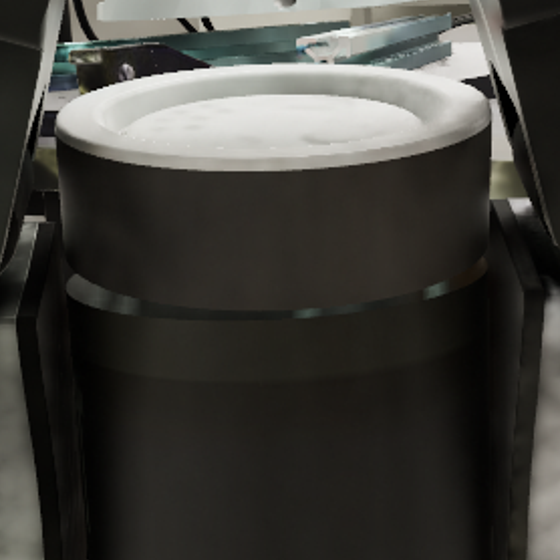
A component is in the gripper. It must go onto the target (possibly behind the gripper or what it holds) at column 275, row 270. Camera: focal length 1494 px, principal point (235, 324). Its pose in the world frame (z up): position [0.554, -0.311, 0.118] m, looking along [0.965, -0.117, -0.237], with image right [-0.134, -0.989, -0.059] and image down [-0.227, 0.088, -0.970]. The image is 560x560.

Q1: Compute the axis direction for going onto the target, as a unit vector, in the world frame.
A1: [0.00, 0.00, -1.00]
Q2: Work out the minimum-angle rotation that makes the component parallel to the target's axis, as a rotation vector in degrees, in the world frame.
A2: [0, 7, 0]
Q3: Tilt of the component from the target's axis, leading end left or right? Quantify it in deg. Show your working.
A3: Leading end at (275, 238)
10 mm back along its center line: (272, 136)
If it were straight, that would be at (270, 133)
The difference has a component of 2.4 px right
At about 10.64 px/mm, that's 2.4 / 10.64 = 0.2 mm
Its upper end leans asin(0.2 / 10) = 1° that way, so its leading end points left
So: left, 1 deg
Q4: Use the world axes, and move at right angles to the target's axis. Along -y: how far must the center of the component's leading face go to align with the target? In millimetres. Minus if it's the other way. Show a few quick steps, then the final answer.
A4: Move right ≈ -0.2 mm, along [-0.15, -0.99, 0.00]
Move to the far side ≈ -0.5 mm, along [0.99, -0.15, 0.00]
y: -0.2 × -0.99 + -0.5 × -0.15 = 0.3 mm
So: -0.3
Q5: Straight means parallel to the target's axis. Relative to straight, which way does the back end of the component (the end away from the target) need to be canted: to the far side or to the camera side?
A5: Far side
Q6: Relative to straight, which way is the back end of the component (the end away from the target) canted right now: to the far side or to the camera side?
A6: Camera side
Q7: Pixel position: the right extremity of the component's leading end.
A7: (486, 231)
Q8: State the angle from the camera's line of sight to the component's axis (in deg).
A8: 73 deg
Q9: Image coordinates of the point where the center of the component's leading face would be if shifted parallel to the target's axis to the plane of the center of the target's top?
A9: (277, 269)
